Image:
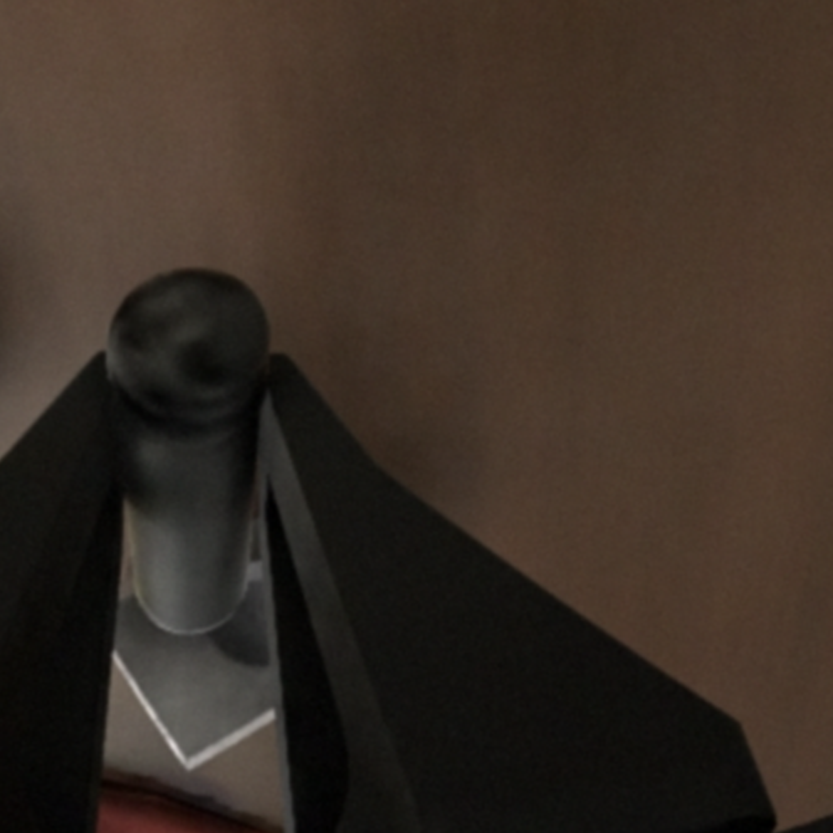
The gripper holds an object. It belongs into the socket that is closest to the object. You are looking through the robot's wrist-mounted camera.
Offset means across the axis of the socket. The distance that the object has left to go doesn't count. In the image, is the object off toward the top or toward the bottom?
Top

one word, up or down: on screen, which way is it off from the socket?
up

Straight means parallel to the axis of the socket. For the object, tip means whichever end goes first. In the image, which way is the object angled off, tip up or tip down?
Tip down

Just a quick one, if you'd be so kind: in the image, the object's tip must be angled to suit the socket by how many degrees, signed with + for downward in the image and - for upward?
-15°

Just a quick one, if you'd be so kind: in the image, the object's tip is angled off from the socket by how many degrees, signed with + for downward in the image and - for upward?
+15°

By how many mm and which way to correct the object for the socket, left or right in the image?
10.8 mm right

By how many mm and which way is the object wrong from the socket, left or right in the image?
10.8 mm left
